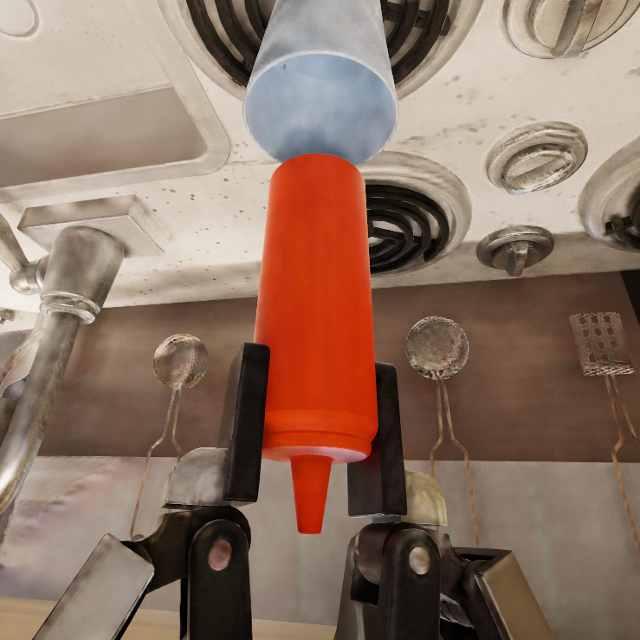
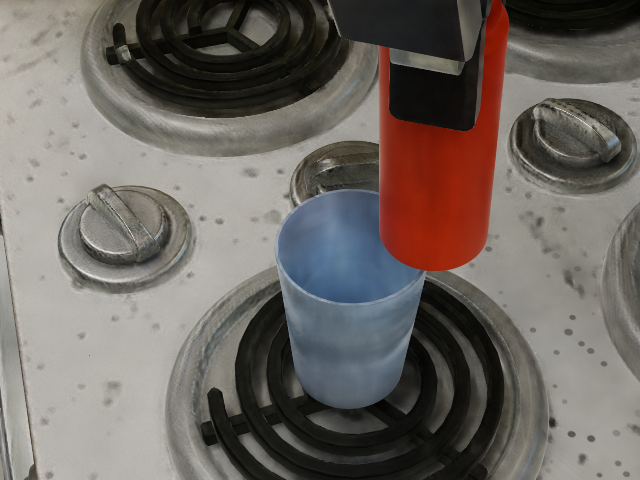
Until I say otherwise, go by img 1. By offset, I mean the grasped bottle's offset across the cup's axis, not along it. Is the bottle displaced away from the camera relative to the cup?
Yes
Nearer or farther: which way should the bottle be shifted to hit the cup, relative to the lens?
Nearer
